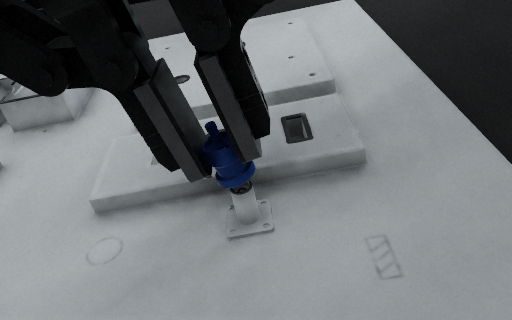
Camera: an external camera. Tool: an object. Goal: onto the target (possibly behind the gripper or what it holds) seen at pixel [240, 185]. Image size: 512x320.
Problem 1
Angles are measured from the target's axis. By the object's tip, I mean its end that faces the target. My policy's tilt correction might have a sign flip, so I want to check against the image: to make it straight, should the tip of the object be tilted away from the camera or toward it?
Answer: The tip should be tilted away from the camera.

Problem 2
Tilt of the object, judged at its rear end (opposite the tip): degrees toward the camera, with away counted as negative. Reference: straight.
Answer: -5°

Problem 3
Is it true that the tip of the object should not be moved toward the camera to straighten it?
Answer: Yes

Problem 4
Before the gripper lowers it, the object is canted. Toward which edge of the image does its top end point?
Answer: Left

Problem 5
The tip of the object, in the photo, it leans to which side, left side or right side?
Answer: right

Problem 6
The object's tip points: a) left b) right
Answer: b
